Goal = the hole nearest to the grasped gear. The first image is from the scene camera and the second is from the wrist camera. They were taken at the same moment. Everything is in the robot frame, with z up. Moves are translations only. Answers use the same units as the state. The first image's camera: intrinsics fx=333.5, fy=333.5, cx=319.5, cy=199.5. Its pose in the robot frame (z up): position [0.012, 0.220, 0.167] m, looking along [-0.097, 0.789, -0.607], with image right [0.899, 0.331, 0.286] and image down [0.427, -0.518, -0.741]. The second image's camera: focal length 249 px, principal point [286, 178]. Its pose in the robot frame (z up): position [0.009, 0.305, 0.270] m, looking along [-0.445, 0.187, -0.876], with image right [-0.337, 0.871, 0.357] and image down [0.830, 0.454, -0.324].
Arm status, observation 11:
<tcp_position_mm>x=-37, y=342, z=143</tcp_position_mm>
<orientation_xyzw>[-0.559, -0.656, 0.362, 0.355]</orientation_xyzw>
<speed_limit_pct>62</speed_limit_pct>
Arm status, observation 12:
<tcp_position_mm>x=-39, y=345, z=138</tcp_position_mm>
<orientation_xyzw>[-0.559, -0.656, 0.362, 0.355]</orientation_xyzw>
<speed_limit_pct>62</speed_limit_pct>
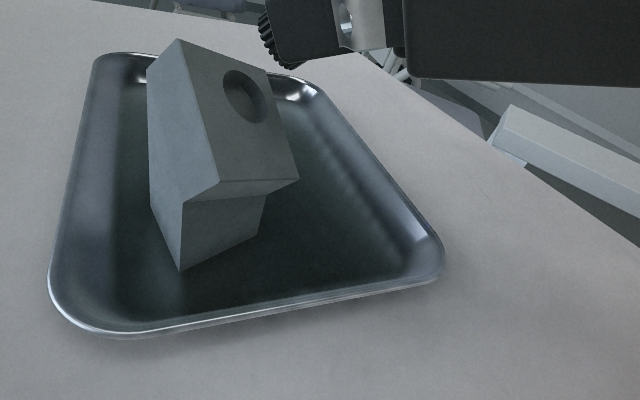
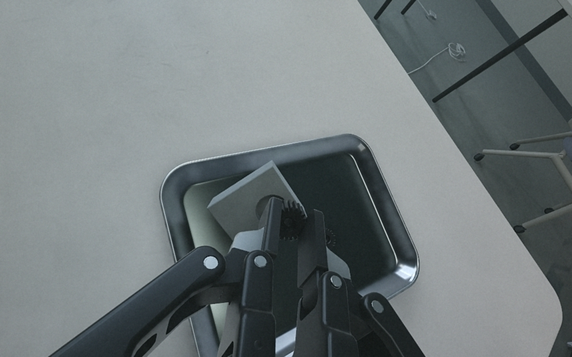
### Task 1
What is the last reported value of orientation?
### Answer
[-0.559, -0.656, 0.362, 0.355]
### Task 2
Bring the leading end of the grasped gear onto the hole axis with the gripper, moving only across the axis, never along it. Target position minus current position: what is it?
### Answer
x=7, y=-5, z=-6
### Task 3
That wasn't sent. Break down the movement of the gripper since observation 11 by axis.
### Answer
x=-2, y=3, z=-5
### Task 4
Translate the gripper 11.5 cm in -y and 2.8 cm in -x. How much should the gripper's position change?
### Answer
x=-28, y=-115, z=0
